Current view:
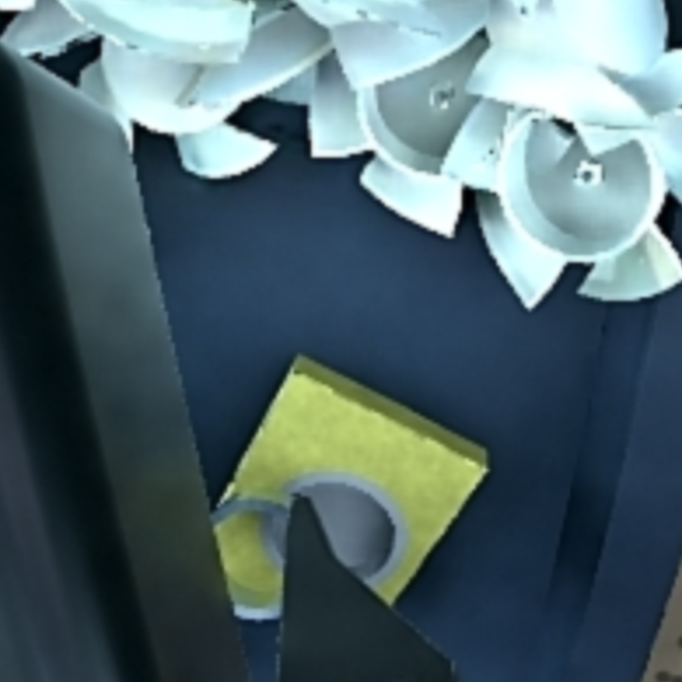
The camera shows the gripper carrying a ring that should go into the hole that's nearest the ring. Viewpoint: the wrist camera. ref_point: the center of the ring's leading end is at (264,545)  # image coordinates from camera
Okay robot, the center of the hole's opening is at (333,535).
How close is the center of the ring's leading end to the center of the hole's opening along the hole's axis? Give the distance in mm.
8.5 mm
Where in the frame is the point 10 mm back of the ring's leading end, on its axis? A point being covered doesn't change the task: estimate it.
(256,558)
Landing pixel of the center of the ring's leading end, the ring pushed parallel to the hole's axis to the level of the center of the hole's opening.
(271,522)
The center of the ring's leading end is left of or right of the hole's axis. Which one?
Left
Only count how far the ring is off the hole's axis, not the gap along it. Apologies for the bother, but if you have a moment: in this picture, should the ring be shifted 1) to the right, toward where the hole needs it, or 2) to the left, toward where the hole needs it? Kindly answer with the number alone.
1
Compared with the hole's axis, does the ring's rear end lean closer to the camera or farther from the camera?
Closer
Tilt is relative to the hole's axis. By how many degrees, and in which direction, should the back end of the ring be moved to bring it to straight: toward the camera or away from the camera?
20°, away from the camera
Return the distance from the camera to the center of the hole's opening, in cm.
19.8 cm
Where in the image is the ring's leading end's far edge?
(249,599)
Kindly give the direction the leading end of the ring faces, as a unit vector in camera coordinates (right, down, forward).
[0.11, -0.20, 0.97]
